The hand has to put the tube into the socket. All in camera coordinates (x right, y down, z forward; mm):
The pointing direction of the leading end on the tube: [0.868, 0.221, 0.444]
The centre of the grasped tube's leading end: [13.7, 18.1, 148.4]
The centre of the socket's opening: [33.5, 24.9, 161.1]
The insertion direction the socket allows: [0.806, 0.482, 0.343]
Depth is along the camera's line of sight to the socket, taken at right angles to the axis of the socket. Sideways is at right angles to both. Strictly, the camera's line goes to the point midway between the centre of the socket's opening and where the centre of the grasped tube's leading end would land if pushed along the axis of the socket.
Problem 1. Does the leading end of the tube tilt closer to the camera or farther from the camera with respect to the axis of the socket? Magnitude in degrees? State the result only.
7° farther

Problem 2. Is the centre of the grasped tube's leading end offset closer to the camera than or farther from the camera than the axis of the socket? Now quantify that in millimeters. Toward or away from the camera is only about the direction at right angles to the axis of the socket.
5 mm closer

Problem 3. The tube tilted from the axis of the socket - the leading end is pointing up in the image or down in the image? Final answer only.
up

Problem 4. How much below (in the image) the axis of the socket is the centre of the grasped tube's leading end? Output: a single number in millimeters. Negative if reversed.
5
